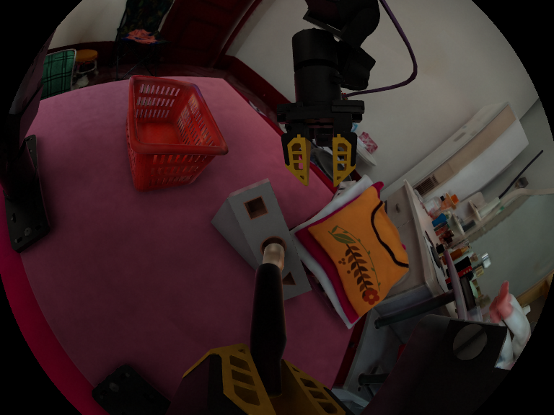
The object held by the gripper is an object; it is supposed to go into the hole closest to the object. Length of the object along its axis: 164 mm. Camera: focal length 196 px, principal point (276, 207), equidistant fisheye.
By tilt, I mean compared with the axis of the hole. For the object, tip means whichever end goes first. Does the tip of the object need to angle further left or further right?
Further left
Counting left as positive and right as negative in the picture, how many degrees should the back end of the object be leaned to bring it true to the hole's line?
-5°
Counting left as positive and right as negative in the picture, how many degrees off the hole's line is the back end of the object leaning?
5°
